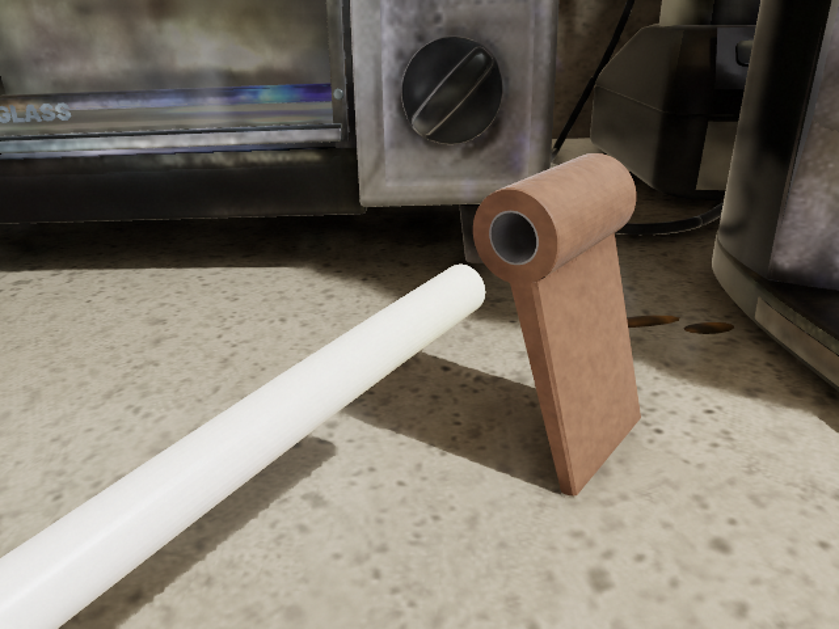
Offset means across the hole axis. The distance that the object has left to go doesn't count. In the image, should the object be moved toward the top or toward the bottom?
Top
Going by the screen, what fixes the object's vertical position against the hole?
Bring it higher
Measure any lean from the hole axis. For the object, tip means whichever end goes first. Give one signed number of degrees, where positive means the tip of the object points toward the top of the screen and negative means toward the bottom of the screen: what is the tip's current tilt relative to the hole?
3
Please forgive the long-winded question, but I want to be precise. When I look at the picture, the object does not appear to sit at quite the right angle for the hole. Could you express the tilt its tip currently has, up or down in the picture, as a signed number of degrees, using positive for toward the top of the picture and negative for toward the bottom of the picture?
+3°
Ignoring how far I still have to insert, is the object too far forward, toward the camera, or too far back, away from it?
It's too far back.
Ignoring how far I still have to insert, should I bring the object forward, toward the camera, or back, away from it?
I should bring it forward.
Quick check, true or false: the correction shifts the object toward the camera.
True
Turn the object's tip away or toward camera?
away
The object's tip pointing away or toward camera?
toward
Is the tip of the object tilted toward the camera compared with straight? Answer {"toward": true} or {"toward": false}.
{"toward": true}
